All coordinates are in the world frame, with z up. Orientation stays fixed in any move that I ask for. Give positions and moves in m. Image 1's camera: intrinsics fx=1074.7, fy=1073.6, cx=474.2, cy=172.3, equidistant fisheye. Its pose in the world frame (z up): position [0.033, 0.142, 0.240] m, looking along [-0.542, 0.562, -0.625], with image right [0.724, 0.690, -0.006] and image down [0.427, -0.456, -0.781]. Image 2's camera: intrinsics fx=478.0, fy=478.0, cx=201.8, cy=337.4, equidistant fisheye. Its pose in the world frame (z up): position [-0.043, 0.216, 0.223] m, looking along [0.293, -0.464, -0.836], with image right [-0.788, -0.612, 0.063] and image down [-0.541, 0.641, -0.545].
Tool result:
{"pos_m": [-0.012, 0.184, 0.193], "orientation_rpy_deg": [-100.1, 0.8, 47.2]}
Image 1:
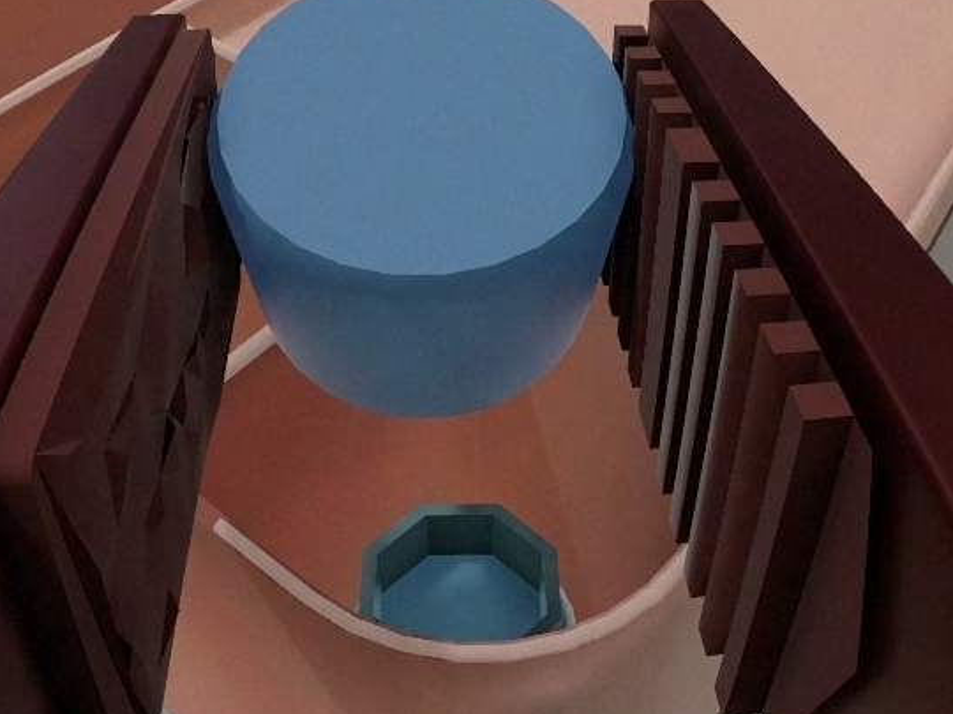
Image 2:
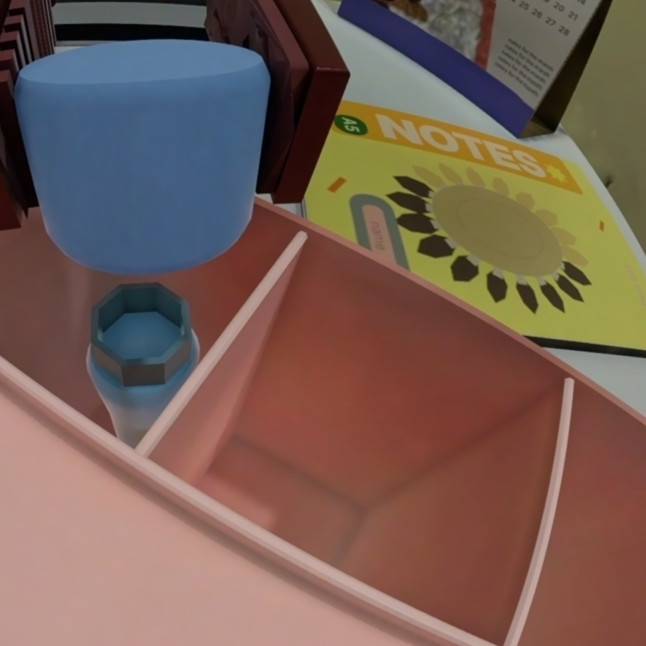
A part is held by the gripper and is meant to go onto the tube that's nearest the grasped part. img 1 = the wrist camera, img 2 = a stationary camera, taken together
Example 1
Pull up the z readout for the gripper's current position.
0.193
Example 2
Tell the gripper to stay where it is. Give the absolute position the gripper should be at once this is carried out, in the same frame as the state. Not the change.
[-0.012, 0.184, 0.193]
